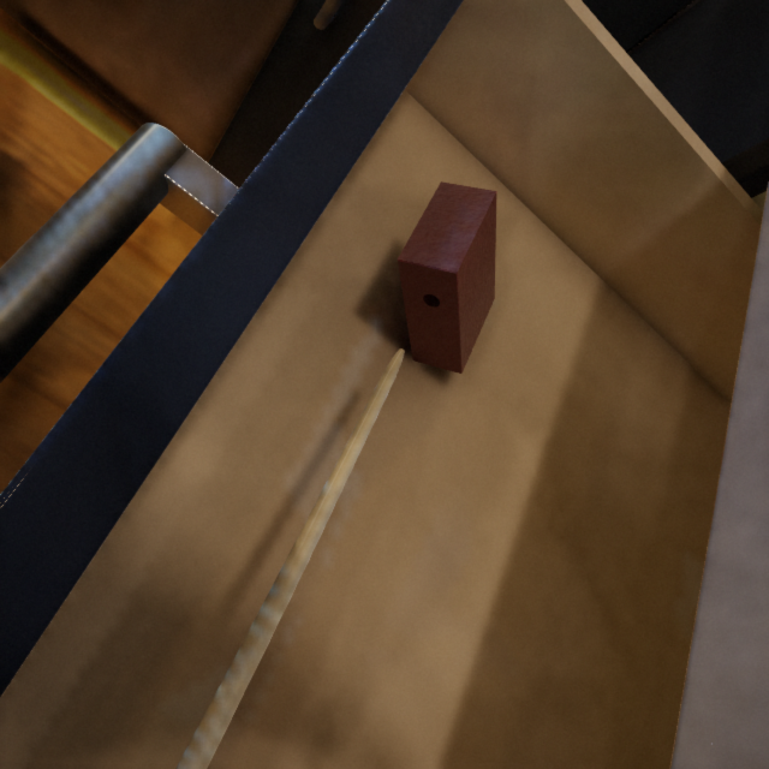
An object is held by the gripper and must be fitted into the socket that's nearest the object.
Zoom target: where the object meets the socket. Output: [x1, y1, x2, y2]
[330, 230, 510, 410]
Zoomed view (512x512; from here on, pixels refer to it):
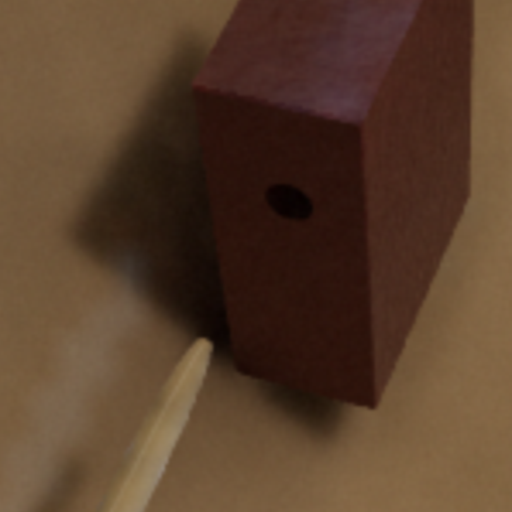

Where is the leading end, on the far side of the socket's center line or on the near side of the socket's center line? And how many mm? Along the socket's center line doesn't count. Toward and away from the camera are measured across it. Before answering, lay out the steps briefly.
Leading end at [205, 342], socket at [289, 202]
Gap along the axis ≈ 32.4 mm
Pushed straight in, it lands at [286, 183]
Its miss has a component of 15.2 px to the near side
Scale that way ≈ 3.97 px/mm
Offset = 15.2 / 3.97 = 3.8 mm
Final answer: 3.8 mm to the near side

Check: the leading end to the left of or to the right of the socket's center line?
Left

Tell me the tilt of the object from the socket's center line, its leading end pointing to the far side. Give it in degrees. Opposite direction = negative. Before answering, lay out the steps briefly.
If it were straight, the object would be seen about 58° from end-on
It's seen about 42° from end-on
Its tail end leans 58 - 42 = 16° to the near side, so its leading end points to the far side
Final answer: 16
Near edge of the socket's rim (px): [296, 188]
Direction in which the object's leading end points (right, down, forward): [0.32, -0.63, 0.70]
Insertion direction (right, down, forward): [0.40, -0.78, 0.48]
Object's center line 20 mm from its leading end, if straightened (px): [150, 450]
